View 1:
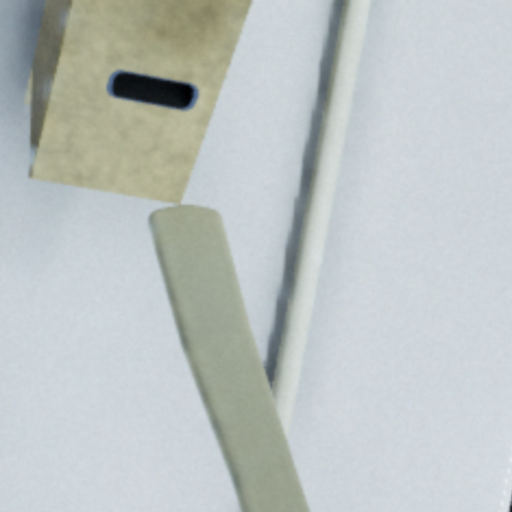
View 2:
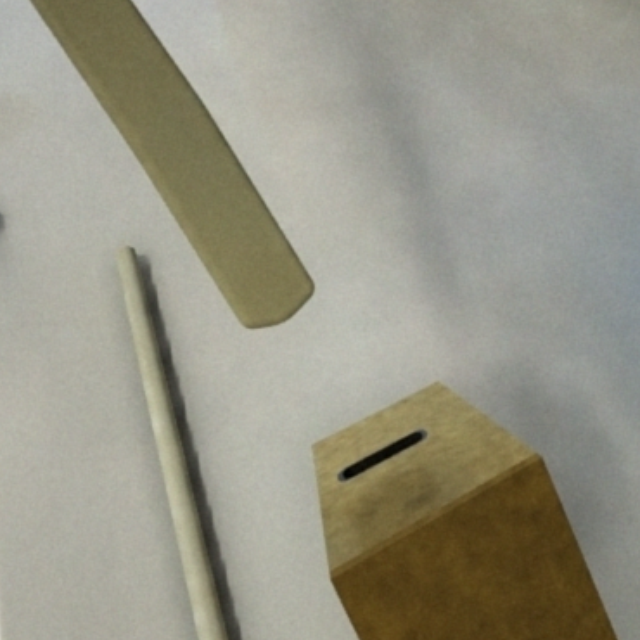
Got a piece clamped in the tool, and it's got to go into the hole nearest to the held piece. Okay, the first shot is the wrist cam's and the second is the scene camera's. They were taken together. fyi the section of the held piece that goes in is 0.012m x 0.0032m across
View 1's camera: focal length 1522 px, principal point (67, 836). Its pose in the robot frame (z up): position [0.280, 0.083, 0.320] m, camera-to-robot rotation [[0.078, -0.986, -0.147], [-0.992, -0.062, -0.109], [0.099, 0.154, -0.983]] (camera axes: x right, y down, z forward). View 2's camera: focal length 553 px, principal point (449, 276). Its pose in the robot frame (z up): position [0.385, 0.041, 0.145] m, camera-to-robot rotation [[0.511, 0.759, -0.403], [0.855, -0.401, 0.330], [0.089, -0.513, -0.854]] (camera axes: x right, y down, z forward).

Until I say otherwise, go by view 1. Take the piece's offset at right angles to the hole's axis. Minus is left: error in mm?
4.3 mm
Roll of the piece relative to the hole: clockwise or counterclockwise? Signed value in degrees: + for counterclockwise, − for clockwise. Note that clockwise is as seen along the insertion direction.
+8
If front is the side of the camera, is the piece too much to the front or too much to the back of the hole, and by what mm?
Too much to the back, 1.2 mm.
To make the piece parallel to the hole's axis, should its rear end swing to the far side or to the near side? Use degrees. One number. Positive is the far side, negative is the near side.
+8
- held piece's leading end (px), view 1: (181, 209)
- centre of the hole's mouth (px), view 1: (152, 90)
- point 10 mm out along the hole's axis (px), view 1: (153, 134)
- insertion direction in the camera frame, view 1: [0.01, -0.91, 0.41]
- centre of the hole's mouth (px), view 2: (383, 454)
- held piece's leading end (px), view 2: (288, 319)
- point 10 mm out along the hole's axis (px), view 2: (357, 397)
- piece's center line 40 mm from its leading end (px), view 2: (133, 55)
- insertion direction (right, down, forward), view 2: [0.38, 0.92, 0.12]
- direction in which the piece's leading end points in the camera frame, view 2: [0.41, 0.87, 0.30]
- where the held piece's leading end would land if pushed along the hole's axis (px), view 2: (356, 468)
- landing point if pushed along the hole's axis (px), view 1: (179, 95)
